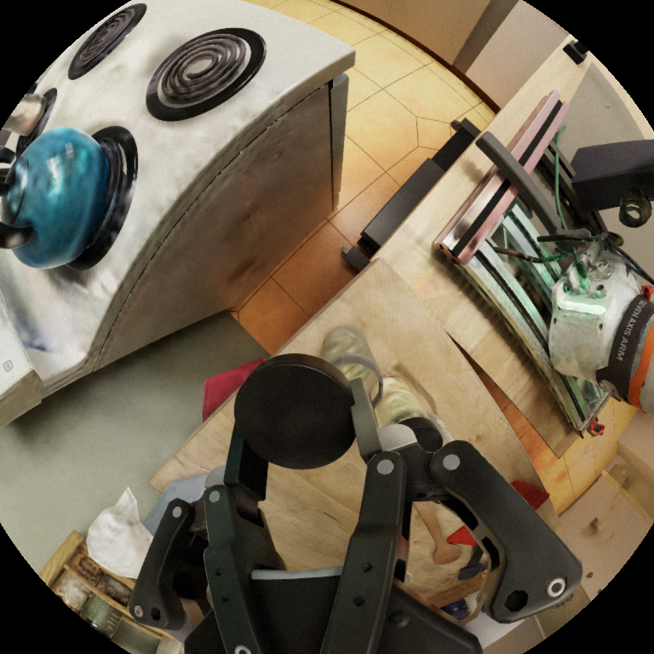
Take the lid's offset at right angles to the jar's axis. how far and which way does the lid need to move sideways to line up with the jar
27 mm right
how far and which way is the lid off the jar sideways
27 mm left
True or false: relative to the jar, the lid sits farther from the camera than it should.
False
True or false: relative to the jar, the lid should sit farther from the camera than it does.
True
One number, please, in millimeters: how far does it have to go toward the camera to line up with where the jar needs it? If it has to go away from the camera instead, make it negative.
-20 mm
